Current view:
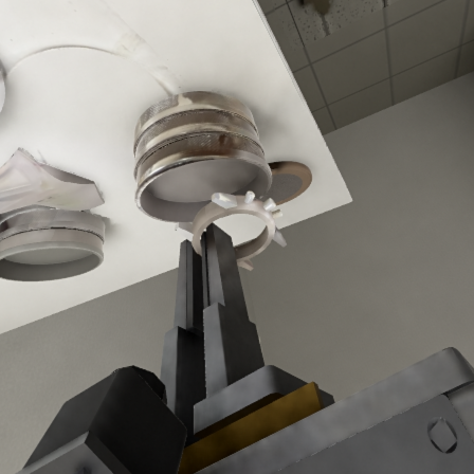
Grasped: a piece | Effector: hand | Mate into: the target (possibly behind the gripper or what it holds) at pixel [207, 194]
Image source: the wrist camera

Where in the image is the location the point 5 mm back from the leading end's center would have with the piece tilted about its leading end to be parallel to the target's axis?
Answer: (234, 233)
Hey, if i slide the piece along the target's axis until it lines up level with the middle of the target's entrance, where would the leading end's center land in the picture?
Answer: (226, 194)
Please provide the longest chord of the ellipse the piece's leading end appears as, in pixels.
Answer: 81 px
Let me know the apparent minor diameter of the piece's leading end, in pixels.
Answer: 54 px
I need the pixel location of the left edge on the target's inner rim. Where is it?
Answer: (141, 207)
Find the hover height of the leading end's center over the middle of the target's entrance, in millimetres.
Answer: 15.7 mm
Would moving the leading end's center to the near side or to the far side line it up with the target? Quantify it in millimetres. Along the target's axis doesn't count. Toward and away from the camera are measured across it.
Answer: Near side, 4.1 mm
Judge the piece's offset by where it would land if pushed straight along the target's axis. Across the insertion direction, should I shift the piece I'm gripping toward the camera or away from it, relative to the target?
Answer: I should shift it toward the camera.
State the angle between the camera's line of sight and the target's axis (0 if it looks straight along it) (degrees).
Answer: 64°
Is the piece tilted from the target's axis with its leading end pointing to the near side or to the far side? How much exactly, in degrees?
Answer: Far side, 20°
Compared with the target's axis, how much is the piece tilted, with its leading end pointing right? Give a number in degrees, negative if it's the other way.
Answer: 1
